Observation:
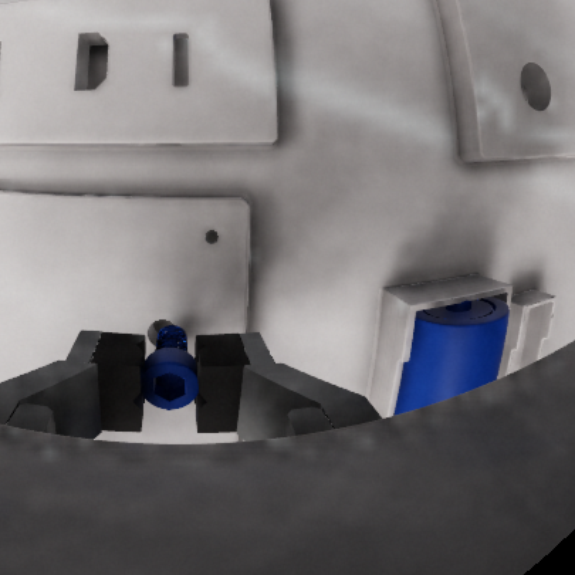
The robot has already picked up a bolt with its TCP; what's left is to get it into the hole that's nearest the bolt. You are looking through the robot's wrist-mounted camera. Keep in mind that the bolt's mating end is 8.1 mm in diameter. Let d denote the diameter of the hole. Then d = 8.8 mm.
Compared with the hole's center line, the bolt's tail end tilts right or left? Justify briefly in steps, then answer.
Leading end at (172, 337)
20 mm back along its center line: (170, 369)
If it were straight, that would be at (161, 367)
The difference has a component of 9.3 px right
At about 4.38 px/mm, that's 9.3 / 4.38 = 2.1 mm
Its tail end leans asin(2.1 / 20) = 6° that way, so its leading end points left
=> right

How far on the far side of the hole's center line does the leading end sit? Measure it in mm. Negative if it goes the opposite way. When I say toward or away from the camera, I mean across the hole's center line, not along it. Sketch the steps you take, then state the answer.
Leading end at (172, 337), hole at (163, 334)
Gap along the axis ≈ 3.6 mm
Pushed straight in, it lands at (173, 332)
Its miss has a component of 4.9 px toward the camera
Scale that way ≈ 3.12 px/mm
Offset = 4.9 / 3.12 = 1.6 mm
=> -1.6

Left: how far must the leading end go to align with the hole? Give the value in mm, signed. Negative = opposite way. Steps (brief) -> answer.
Leading end at (172, 337), hole at (163, 334)
Gap along the axis ≈ 3.6 mm
Pushed straight in, it lands at (173, 332)
Its miss has a component of 9.2 px right
Scale that way ≈ 3.5 px/mm
Offset = 9.2 / 3.5 = 2.6 mm
=> +2.6
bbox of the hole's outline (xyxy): [147, 320, 178, 348]
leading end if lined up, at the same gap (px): (161, 338)
